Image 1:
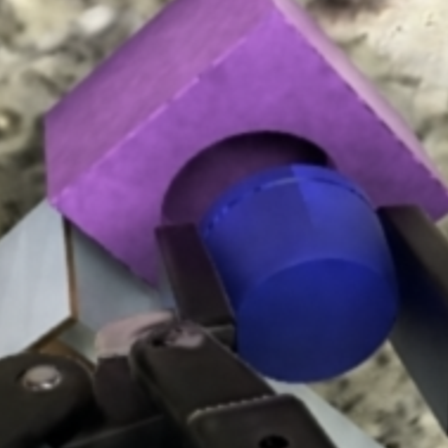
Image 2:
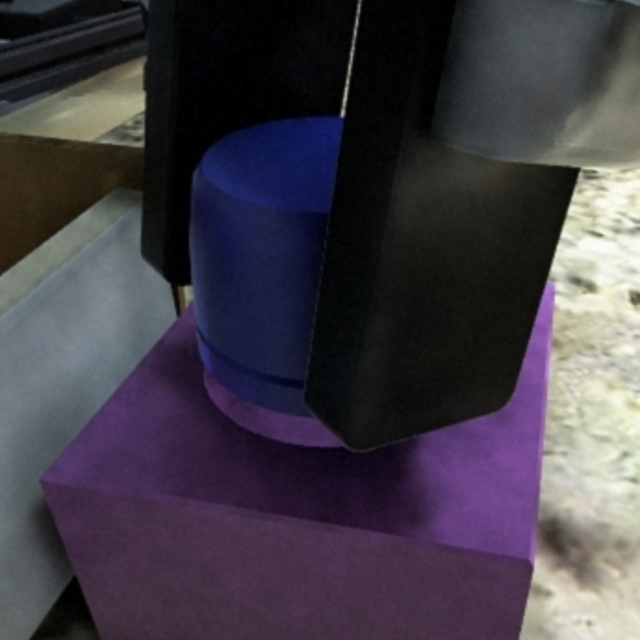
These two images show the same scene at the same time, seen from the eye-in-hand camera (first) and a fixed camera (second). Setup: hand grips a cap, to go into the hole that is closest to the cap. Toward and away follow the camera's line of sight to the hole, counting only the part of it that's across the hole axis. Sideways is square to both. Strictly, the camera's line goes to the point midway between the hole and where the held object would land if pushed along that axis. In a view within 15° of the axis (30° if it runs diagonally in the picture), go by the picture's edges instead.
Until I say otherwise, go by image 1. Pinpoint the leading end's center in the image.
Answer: (283, 239)
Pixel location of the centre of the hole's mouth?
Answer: (253, 211)
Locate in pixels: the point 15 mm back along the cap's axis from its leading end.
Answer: (304, 296)
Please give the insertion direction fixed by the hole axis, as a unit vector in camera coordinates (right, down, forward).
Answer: [-0.07, -0.52, 0.85]
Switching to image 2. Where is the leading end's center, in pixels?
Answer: (340, 336)
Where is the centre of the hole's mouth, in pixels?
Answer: (336, 358)
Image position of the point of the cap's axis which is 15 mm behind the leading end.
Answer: (335, 218)
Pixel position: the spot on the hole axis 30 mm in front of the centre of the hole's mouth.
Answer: (327, 122)
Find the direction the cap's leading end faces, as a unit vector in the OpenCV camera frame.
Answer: [-0.04, 0.80, 0.60]
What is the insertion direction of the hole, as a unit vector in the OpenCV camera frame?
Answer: [-0.04, 0.80, 0.59]
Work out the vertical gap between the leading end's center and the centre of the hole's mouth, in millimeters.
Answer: 6.5
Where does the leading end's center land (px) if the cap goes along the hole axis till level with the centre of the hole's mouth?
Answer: (341, 379)
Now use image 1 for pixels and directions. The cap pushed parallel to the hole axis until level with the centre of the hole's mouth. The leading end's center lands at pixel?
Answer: (275, 218)
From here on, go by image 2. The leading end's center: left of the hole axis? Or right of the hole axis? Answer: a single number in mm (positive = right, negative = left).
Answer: 0.5
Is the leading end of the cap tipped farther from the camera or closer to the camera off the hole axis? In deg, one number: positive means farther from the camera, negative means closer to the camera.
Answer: 0
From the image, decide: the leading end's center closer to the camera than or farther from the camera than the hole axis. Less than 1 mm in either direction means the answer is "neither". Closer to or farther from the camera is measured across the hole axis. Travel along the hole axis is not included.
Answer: closer
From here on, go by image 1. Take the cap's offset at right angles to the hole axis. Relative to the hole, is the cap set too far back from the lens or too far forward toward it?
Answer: Too far back from the lens, 3.0 mm.
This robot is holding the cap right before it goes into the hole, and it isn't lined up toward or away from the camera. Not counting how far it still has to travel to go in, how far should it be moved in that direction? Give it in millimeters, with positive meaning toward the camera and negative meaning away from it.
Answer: +3.0 mm
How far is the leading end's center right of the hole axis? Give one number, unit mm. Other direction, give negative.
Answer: 3.2
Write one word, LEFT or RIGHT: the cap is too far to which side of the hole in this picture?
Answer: RIGHT
